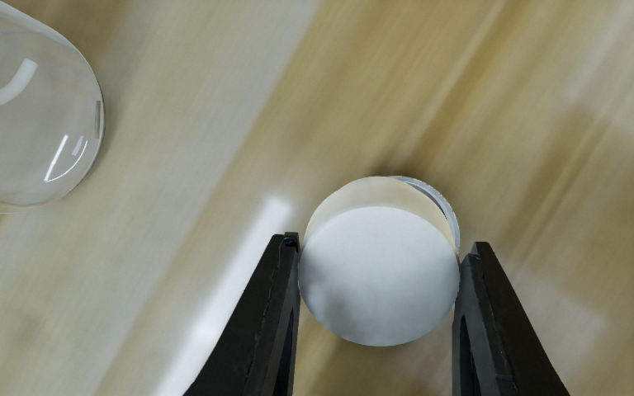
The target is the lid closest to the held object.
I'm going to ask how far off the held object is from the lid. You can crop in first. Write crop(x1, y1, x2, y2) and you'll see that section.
crop(240, 100, 520, 380)
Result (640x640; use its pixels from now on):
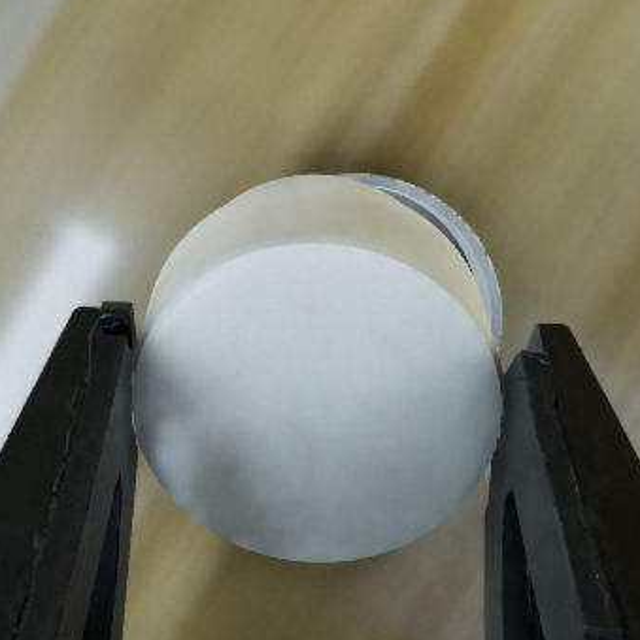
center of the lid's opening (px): (355, 317)
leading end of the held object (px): (313, 299)
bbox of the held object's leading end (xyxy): [182, 175, 449, 414]
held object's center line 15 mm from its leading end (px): (313, 366)
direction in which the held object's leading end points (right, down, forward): [0.11, -0.37, 0.92]
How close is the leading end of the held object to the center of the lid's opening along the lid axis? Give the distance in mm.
Can't tell exactly from nearly end-on: probably 0 to 14 mm. A look from the side would settle it.
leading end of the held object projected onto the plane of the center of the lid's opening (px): (311, 292)
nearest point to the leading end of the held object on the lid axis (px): (361, 327)
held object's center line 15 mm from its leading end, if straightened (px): (317, 314)
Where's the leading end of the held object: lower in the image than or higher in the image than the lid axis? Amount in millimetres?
3 mm higher
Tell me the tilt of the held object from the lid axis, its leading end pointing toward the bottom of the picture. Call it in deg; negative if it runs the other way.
-20
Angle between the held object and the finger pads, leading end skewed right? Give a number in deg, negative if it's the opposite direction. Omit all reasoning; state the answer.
0
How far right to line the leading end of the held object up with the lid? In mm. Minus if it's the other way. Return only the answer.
5
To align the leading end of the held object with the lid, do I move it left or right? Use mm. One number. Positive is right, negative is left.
5
